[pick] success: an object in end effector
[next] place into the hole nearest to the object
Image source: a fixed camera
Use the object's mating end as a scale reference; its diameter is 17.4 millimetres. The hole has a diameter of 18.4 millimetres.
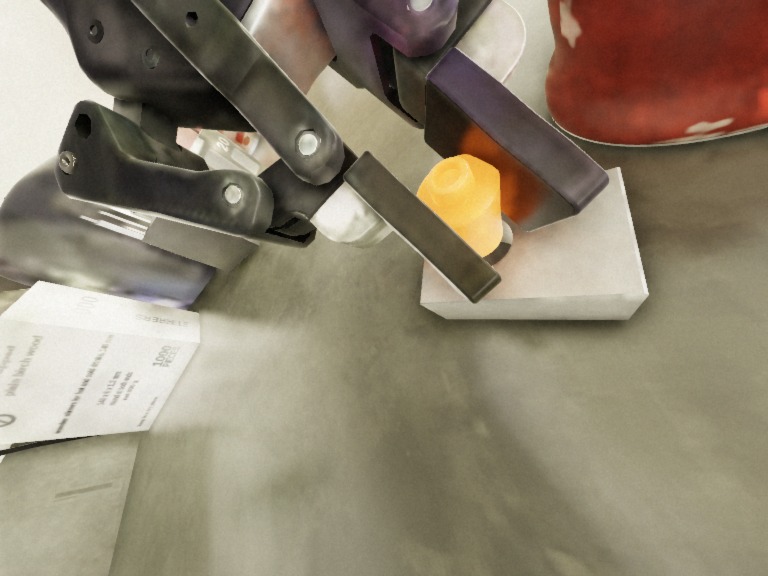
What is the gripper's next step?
Tilt the object's top 3.3 degrees left and 7.4 degrees away from the camera, pivoting on its leading end. Then slide it straight in.
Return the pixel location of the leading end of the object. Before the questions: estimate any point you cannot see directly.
(474, 235)
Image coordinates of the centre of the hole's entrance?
(479, 242)
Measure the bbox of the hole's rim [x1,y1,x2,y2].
[451, 217, 512, 269]
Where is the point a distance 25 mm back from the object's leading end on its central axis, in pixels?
(450, 184)
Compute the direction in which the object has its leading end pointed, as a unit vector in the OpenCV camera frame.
[0.53, 0.24, 0.81]
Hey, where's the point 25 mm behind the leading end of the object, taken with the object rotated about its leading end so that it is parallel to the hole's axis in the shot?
(439, 180)
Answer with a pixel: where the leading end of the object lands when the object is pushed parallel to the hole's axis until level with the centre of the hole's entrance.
(478, 242)
